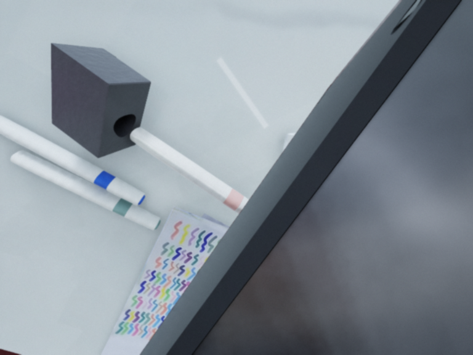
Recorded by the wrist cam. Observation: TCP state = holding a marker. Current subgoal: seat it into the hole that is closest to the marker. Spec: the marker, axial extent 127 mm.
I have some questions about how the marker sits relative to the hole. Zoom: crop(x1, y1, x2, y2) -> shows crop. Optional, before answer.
crop(90, 70, 190, 170)
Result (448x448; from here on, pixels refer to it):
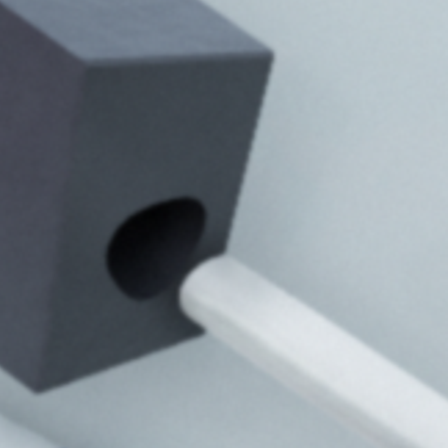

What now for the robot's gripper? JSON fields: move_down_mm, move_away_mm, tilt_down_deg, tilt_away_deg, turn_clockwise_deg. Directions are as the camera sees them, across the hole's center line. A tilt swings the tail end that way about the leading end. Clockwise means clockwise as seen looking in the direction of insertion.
{"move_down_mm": -0.5, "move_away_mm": -12.9, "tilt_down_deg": 2, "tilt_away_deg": -9, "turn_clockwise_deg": 0}

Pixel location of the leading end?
(200, 282)

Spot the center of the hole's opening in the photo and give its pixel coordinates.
(157, 247)

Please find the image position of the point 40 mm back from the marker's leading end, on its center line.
(399, 417)

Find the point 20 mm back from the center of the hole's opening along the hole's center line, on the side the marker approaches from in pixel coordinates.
(256, 320)

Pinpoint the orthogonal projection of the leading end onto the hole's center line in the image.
(163, 252)

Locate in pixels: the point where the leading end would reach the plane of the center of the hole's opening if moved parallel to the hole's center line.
(194, 278)

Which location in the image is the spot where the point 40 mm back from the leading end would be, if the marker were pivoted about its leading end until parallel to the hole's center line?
(386, 418)
